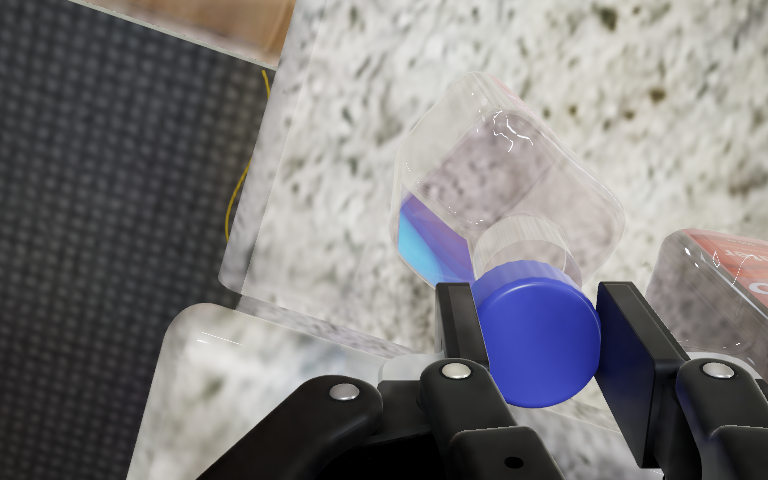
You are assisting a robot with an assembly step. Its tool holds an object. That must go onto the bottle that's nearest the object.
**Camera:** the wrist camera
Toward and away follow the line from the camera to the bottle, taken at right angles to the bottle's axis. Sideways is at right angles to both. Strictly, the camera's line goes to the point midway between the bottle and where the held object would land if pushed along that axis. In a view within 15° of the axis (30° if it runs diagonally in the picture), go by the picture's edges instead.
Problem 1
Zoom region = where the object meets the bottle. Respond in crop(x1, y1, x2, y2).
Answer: crop(390, 180, 650, 440)
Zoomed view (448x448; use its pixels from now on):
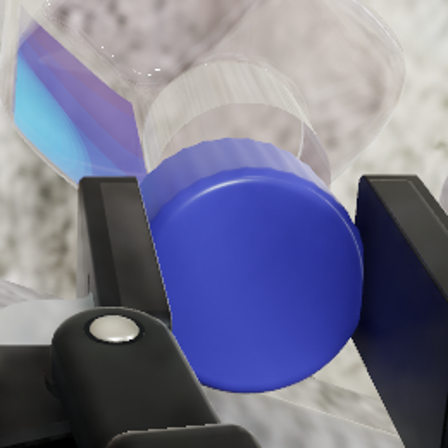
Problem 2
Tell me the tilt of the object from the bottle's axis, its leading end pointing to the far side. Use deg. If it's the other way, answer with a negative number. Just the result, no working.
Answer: 6
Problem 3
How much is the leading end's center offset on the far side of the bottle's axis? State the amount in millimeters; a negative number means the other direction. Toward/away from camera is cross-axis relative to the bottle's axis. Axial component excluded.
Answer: 2.9
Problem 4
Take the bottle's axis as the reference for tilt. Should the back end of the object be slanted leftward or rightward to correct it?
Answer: It should be slanted leftward.
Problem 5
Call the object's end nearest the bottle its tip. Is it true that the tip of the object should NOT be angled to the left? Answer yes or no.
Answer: yes
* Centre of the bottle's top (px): [241, 186]
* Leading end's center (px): [229, 247]
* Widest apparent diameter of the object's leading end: 226 px
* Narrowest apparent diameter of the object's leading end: 213 px
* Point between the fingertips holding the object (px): [244, 247]
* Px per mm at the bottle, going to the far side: 6.4
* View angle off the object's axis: 20°
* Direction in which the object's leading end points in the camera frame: [0.01, -0.19, 0.98]
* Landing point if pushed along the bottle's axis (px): [218, 213]
